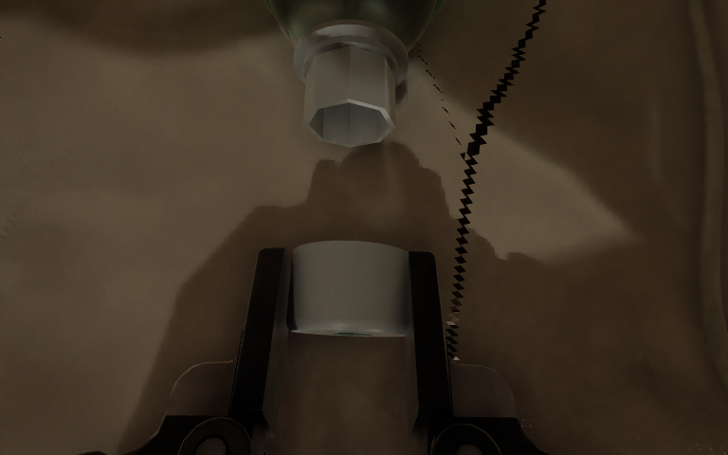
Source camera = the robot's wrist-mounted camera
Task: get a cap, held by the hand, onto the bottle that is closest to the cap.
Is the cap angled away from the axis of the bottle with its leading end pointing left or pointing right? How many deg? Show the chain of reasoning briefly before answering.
Leading end at (352, 256)
10 mm back along its center line: (350, 296)
If it were straight, that would be at (351, 296)
The difference has a component of 0.8 px left
At about 4.06 px/mm, that's 0.8 / 4.06 = 0.2 mm
Its tail end leans asin(0.2 / 10) = 1° that way, so its leading end points right
=> 1° right

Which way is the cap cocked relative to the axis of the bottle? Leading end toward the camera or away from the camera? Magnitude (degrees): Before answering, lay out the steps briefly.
Leading end at (352, 256)
10 mm back along its center line: (350, 296)
If it were straight, that would be at (351, 296)
The difference has a component of 0.1 px toward the camera
At about 0.47 px/mm, that's 0.1 / 0.47 = 0.2 mm
Its tail end leans asin(0.2 / 10) = 1° that way, so its leading end points away from the camera
=> 1° away

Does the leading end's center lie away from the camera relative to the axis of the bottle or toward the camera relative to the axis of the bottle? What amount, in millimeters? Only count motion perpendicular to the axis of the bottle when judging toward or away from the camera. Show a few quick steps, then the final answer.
Leading end at (352, 256), bottle at (349, 126)
Gap along the axis ≈ 34.7 mm
Pushed straight on, it lands at (355, 133)
Its miss has a component of 7.3 px away from the camera
Scale that way ≈ 1.87 px/mm
Offset = 7.3 / 1.87 = 3.9 mm
=> 3.9 mm away

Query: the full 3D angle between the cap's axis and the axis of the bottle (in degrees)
2
